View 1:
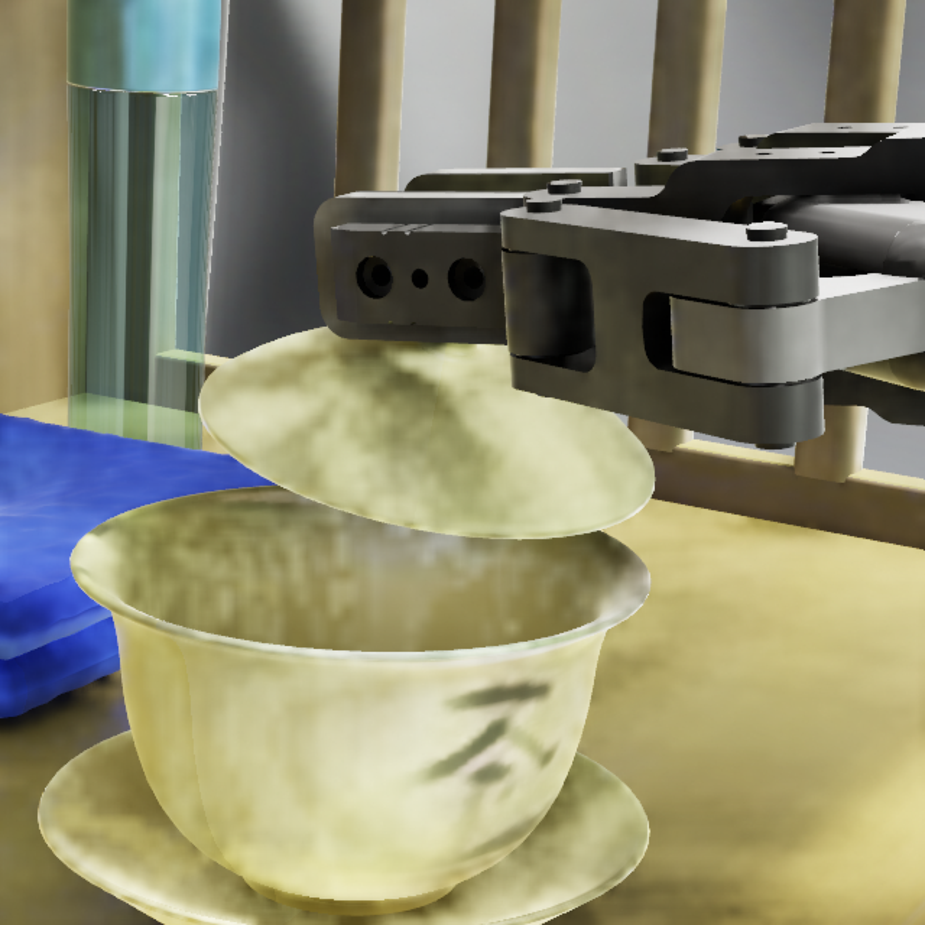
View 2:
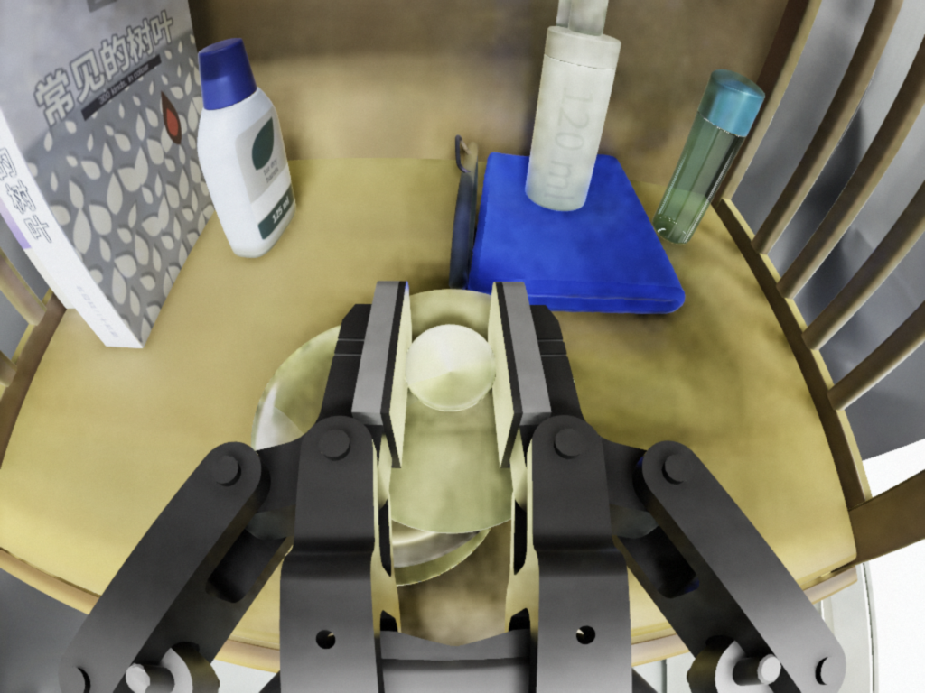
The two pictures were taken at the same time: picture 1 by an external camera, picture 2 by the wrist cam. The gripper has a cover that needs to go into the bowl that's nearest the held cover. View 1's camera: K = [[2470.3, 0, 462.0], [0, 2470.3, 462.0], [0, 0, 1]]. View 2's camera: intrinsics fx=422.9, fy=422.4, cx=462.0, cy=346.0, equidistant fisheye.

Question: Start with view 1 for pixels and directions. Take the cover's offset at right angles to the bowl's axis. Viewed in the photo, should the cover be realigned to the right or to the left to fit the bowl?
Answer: Left
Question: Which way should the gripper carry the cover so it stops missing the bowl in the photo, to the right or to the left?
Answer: It should carry it to the left.
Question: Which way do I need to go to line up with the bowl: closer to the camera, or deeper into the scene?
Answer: Closer to the camera.
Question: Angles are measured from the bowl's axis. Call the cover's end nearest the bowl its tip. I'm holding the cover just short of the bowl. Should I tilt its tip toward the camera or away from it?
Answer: Toward the camera.
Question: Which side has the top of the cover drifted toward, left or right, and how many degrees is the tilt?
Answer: Right, 8°
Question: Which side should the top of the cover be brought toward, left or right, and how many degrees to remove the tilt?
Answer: Left, 8°
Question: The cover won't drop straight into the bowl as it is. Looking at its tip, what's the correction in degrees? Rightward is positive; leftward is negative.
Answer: +8°
